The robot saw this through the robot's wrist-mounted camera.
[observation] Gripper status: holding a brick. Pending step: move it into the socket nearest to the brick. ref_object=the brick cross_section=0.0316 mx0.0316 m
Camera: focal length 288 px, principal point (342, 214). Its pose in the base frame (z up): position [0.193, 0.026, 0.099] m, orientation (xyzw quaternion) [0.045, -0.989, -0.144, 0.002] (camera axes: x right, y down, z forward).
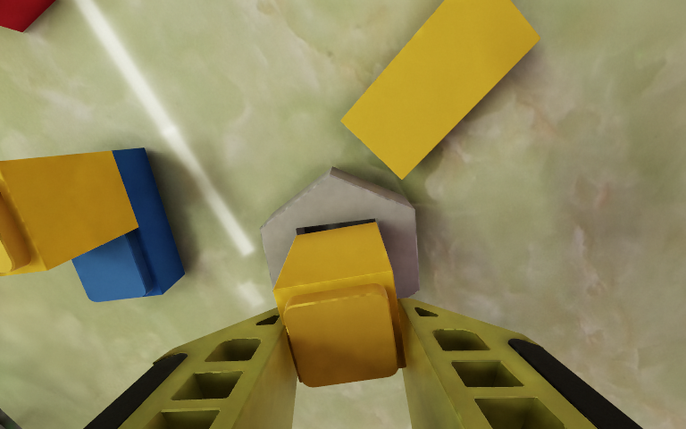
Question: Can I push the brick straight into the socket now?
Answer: Not yet. Turn the brick 3 degrees clockwise, as seen from its rear end. Then push it straight in.
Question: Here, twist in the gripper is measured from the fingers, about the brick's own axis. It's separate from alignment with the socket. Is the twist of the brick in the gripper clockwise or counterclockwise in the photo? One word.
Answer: counterclockwise
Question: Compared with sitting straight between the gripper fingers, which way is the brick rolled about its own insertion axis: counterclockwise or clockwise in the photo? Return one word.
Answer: counterclockwise
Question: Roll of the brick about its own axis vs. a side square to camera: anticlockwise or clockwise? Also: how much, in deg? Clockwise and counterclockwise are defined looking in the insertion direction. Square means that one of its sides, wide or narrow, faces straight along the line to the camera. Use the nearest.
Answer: anticlockwise, 10 degrees
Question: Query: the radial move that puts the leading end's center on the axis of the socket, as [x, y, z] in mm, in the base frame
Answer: [0.4, -0.3, 0.0]
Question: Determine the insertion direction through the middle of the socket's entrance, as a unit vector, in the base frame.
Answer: [0.00, 0.00, -1.00]
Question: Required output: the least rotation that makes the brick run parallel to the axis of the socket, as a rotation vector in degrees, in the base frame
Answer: [1, 1, 0]
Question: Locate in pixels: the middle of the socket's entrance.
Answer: (342, 260)
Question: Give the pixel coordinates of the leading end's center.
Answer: (342, 265)
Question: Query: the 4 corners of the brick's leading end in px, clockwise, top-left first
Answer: (295, 235), (376, 221), (387, 292), (312, 304)
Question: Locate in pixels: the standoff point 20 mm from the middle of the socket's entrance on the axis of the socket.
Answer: (341, 286)
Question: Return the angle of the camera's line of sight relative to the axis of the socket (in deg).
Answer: 26 degrees
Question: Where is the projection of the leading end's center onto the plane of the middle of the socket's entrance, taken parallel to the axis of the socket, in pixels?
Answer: (343, 261)
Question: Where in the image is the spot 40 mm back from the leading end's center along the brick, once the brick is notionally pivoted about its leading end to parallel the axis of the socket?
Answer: (341, 333)
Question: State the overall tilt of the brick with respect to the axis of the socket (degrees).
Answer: 1 degree
